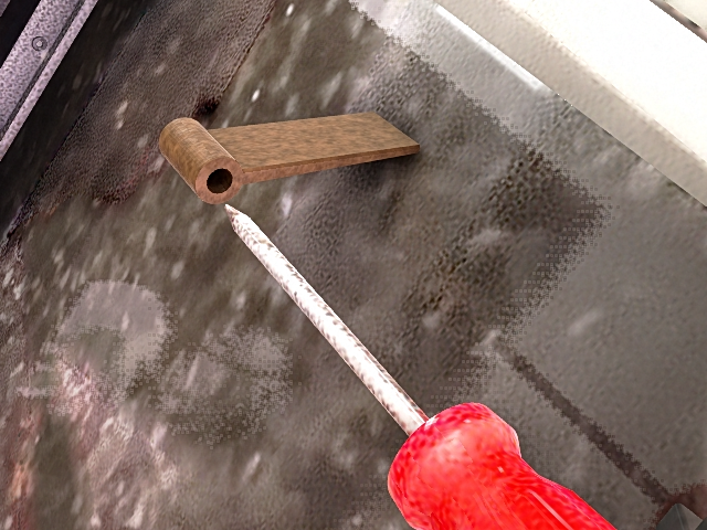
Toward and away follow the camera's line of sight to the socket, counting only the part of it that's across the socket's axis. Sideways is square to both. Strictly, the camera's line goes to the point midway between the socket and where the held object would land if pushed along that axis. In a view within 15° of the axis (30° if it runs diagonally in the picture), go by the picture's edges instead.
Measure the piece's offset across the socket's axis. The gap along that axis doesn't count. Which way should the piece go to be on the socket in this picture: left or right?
right

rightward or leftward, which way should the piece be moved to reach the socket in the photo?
rightward

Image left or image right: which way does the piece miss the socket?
Image left
